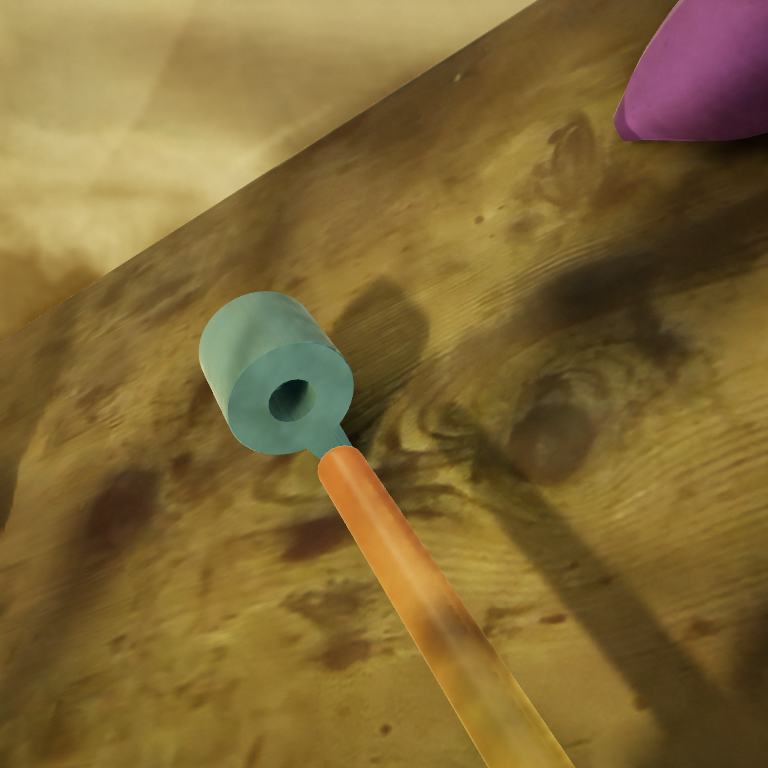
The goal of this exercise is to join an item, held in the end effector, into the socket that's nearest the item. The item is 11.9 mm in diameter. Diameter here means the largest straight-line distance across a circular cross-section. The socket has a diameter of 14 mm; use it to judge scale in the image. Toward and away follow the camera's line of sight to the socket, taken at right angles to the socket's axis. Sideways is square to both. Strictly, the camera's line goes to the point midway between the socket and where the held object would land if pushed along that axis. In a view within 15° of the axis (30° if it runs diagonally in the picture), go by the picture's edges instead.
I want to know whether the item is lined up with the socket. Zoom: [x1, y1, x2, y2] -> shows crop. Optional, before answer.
[160, 300, 500, 640]
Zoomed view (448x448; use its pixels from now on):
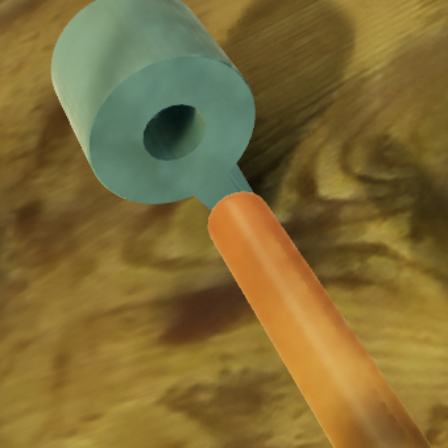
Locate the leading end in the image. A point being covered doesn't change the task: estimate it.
[233, 211]
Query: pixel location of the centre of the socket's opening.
[174, 133]
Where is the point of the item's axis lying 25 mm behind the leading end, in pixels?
[288, 299]
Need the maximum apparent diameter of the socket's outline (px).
67
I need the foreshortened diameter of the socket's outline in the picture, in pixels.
51
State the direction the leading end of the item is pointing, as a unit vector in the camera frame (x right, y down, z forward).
[-0.42, -0.52, 0.74]
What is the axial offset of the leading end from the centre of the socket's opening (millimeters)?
32
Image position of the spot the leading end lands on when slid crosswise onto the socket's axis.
[230, 224]
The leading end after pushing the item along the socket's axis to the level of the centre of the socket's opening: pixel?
[176, 121]
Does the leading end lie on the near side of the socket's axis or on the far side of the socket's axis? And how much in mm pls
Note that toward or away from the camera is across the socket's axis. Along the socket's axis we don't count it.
3 mm to the near side
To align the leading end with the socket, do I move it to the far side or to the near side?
far side
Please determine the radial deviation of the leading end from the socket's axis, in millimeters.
3
